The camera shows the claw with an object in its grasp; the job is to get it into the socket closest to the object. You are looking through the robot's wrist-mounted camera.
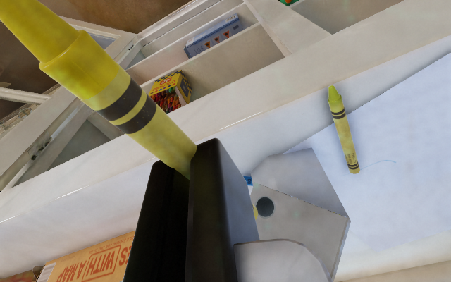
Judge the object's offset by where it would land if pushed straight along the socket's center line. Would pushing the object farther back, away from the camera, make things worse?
Yes
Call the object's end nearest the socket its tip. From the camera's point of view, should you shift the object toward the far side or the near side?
The near side
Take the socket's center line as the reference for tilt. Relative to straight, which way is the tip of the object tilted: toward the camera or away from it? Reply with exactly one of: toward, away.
away
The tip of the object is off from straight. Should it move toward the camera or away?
toward
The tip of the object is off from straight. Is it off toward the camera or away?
away
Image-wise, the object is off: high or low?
Low
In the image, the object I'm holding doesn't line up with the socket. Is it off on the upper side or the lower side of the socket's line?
lower
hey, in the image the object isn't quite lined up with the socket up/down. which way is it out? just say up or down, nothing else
down
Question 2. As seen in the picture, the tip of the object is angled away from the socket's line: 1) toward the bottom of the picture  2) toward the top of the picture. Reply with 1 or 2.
1
